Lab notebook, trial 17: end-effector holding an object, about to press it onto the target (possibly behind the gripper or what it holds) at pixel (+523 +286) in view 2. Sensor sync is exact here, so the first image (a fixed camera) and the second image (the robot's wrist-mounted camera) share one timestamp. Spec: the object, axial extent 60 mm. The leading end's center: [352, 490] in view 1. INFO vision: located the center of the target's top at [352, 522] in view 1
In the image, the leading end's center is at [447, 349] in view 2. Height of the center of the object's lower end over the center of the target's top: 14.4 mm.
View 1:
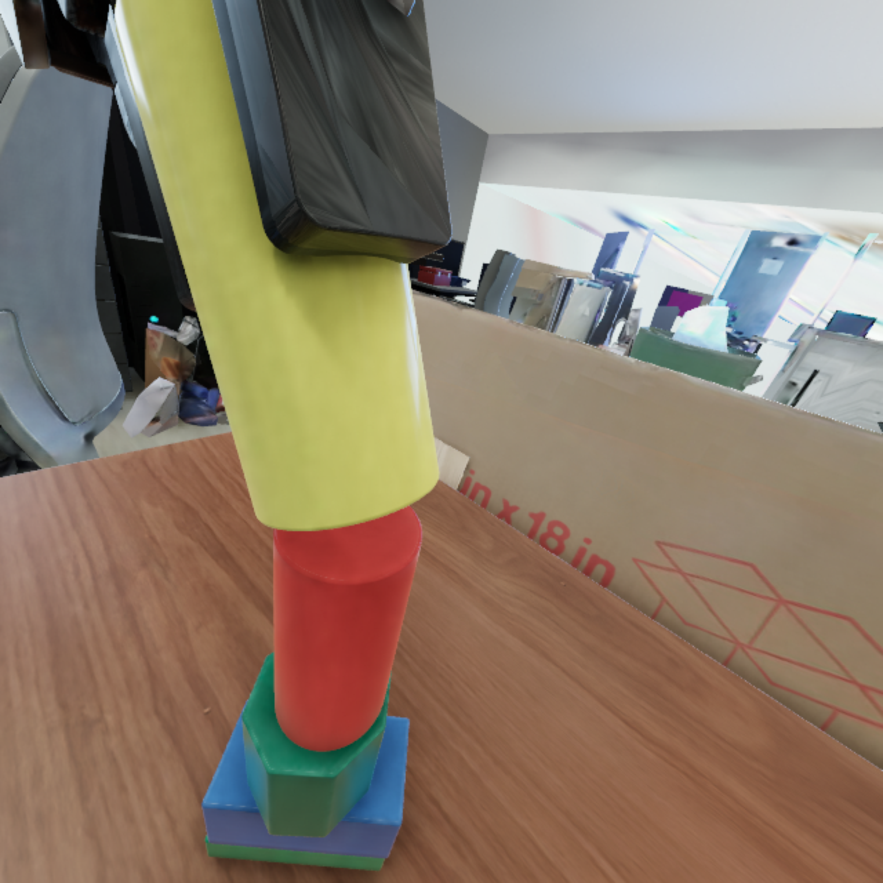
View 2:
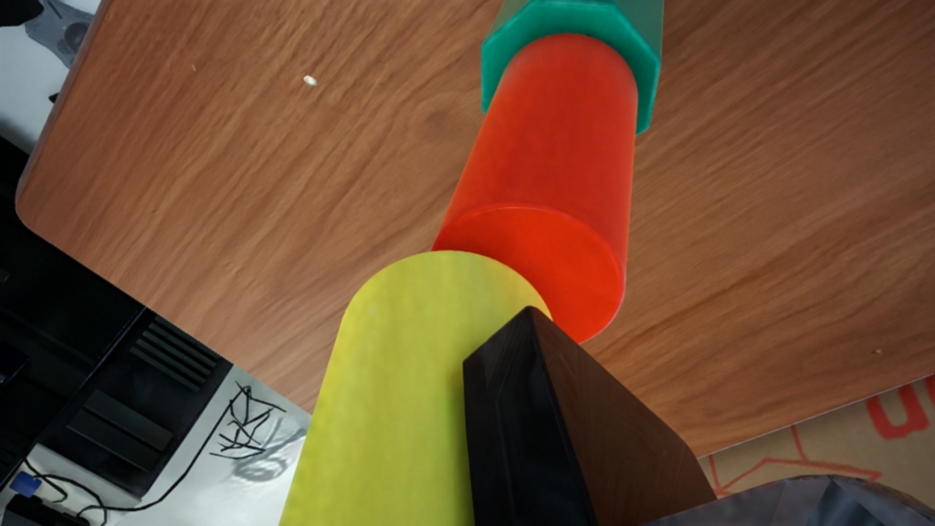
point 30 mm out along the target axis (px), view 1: [368, 386]
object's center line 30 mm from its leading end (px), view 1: [315, 303]
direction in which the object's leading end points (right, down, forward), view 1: [0.13, 0.96, 0.23]
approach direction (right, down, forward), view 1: [-0.20, 0.87, 0.45]
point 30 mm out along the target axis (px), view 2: [484, 454]
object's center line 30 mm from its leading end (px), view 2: [450, 503]
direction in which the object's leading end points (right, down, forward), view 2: [-0.04, -0.38, 0.93]
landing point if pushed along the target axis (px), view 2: [469, 280]
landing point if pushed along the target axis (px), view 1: [345, 552]
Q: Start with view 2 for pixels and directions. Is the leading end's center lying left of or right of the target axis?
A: left
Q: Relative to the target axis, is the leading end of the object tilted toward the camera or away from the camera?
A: away
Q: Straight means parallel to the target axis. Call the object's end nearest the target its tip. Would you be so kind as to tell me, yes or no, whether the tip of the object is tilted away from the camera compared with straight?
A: Yes
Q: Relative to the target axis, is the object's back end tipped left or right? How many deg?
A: right, 10 degrees
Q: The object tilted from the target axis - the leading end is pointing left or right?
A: left
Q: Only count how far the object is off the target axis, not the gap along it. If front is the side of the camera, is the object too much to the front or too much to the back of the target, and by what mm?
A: Too much to the back, 1.9 mm.
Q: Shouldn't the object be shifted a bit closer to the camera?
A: Yes
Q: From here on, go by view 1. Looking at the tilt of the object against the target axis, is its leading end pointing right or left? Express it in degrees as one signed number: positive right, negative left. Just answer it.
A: 17
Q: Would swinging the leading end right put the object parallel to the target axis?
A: no
